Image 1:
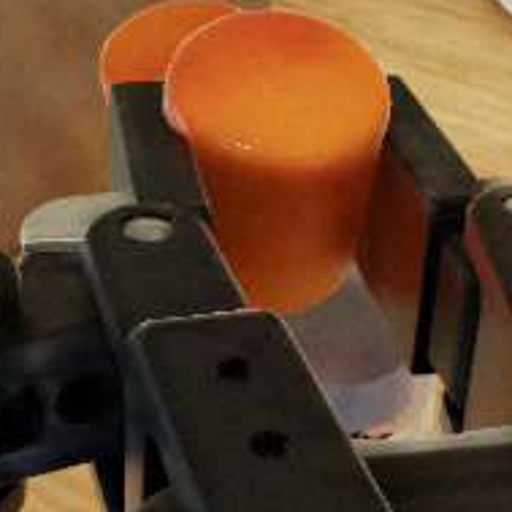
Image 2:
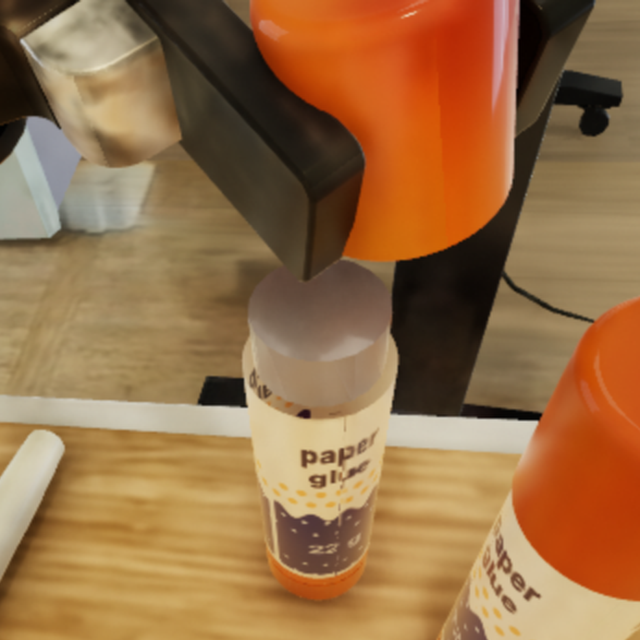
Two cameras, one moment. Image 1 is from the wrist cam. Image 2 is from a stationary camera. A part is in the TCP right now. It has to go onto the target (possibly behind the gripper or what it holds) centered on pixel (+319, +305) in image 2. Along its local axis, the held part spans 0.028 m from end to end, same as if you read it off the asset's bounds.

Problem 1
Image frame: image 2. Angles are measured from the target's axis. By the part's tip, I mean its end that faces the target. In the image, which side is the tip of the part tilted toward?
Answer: Right
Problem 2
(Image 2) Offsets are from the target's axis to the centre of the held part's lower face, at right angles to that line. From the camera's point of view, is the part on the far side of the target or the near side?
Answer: The far side
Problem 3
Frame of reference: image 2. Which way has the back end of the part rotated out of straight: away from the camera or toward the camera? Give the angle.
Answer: Toward the camera, 3.2°
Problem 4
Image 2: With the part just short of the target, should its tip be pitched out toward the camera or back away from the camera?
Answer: Out toward the camera
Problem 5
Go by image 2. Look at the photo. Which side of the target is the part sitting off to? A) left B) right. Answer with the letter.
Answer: B
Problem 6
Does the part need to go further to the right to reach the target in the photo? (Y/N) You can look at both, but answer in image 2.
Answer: N
